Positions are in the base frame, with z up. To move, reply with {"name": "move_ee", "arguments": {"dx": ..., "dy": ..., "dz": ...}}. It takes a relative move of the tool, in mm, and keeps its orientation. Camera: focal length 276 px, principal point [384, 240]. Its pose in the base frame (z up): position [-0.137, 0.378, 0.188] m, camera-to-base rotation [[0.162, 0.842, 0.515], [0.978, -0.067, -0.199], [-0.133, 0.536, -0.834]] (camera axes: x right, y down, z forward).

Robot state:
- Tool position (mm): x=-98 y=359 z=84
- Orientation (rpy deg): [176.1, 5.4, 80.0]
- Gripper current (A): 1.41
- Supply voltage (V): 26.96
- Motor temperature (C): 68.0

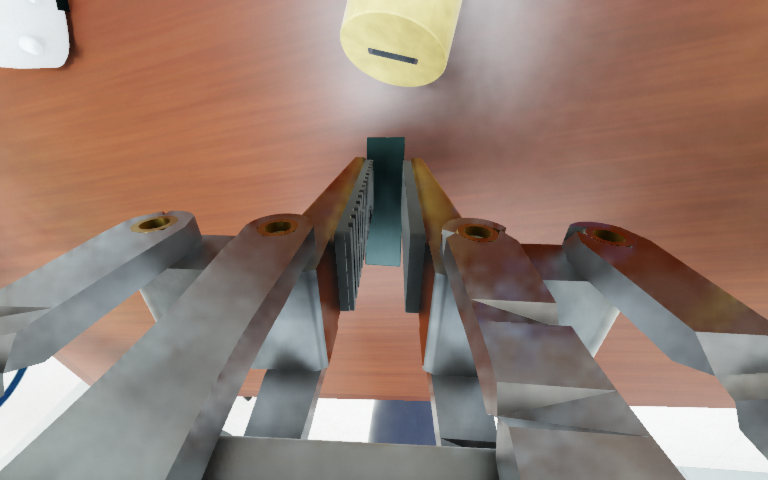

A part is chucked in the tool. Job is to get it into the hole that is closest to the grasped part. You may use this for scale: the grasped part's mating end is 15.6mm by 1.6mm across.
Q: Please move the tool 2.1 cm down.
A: {"name": "move_ee", "arguments": {"dx": 0, "dy": 0, "dz": -21}}
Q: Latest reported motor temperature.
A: 68.0 C
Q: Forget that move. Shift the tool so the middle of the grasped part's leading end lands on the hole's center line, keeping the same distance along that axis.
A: {"name": "move_ee", "arguments": {"dx": -4, "dy": -3, "dz": 4}}
